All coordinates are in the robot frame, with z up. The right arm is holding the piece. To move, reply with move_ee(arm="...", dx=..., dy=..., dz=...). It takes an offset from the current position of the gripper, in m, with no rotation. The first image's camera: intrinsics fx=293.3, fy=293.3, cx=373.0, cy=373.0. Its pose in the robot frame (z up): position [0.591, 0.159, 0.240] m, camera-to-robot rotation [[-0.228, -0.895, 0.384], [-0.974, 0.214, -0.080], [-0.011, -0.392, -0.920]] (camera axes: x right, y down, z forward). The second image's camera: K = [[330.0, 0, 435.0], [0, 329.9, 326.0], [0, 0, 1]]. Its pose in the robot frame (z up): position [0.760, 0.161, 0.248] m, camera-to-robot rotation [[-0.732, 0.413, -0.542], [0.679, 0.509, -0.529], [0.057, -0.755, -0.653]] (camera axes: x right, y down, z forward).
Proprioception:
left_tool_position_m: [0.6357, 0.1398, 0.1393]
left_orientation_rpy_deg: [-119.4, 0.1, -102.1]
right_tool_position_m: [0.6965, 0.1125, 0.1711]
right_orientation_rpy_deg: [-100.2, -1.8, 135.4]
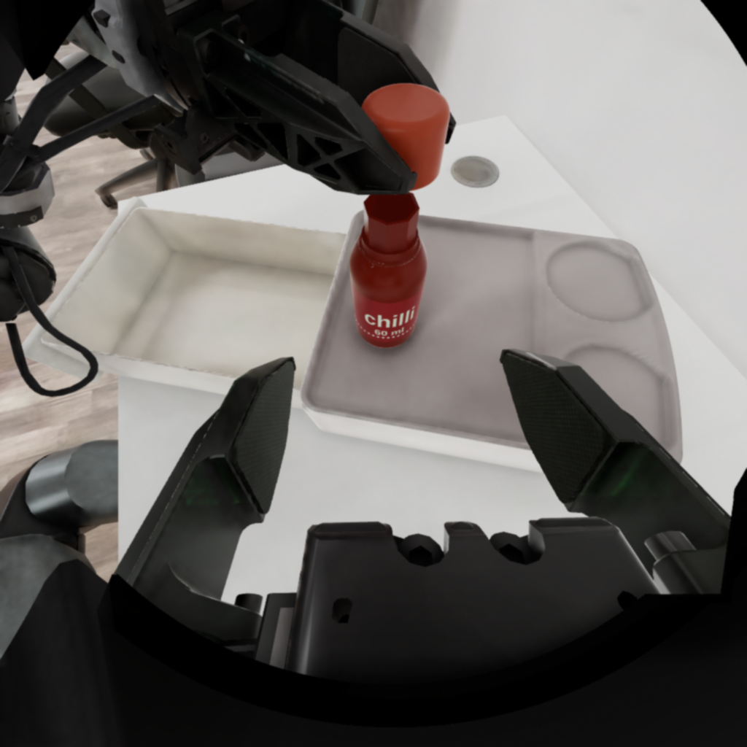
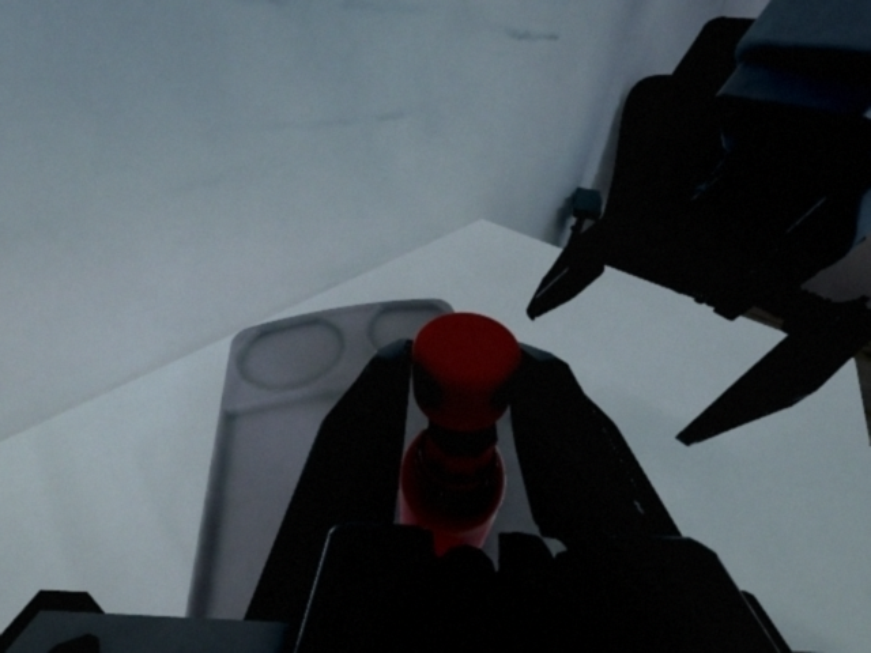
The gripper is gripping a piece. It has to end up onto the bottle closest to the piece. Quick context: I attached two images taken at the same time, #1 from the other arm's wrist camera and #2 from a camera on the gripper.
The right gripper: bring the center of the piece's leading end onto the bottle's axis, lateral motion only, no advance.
move_ee(arm="right", dx=0.0002, dy=0.0031, dz=0.0000)
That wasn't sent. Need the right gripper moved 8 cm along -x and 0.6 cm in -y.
move_ee(arm="right", dx=-0.0800, dy=-0.0060, dz=0.0000)
